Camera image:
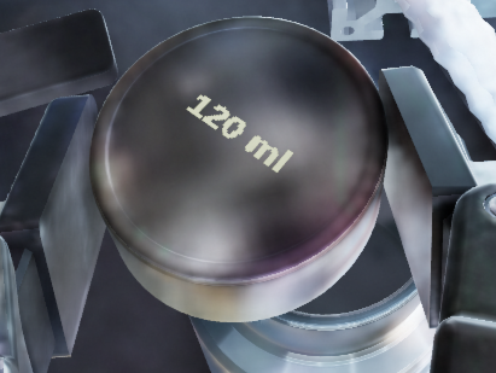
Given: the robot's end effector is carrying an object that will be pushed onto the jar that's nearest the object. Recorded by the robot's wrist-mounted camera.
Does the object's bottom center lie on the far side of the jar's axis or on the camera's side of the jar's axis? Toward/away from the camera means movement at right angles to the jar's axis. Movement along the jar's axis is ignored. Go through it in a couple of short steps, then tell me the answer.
Bottom at (245, 180), jar at (325, 193)
Gap along the axis ≈ 3.3 mm
Pushed straight on, it lands at (246, 188)
Its miss has a component of 7.1 px away from the camera
Scale that way ≈ 5.13 px/mm
Offset = 7.1 / 5.13 = 1.4 mm
Answer: Far side
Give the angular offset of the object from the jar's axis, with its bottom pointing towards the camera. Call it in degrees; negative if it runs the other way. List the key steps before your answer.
If it were straight, the object would be seen about 27° from end-on
It's seen about 28° from end-on
Its tail end leans 28 - 27 = 1° away from the camera, so its bottom points towards the camera
Answer: 1
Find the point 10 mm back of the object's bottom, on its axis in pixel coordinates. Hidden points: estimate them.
(241, 151)
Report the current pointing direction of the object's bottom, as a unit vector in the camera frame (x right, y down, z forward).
[0.05, 0.64, 0.77]
